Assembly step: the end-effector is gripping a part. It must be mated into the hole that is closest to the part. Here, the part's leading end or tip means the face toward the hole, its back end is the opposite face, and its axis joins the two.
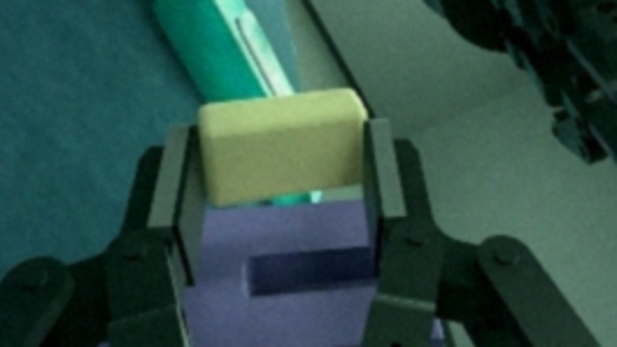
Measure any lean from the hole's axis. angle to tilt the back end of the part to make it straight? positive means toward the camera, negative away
+2°
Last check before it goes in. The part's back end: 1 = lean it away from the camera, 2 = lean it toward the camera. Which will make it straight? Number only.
2
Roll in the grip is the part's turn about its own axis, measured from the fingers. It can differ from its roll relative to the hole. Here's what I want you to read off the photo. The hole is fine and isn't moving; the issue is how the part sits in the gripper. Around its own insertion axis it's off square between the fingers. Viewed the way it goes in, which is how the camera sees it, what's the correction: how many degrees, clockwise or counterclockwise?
11 degrees clockwise
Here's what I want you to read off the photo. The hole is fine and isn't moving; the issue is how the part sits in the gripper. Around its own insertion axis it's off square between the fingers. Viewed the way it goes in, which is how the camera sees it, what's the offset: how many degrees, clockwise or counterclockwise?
11 degrees counterclockwise
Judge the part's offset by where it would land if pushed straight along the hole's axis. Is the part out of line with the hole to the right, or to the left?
left
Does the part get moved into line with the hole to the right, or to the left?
right
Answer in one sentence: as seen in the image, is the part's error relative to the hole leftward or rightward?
Its error is leftward.
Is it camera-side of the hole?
No.
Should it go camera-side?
Yes.
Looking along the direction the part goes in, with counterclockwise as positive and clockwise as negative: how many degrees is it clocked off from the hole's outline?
10°
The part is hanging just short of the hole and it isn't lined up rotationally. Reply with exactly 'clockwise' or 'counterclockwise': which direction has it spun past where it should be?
counterclockwise
